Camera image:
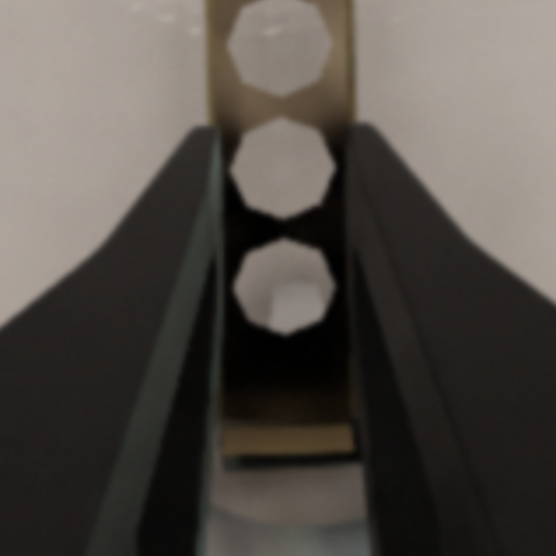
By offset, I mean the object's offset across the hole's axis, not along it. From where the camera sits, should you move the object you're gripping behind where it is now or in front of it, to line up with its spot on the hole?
Behind

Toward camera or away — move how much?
4 mm away from the camera.

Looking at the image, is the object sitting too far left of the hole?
Yes

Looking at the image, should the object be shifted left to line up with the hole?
No

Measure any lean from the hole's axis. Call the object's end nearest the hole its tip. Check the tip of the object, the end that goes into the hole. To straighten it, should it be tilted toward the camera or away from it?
Away from it

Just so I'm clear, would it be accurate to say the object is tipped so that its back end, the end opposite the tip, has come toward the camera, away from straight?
No
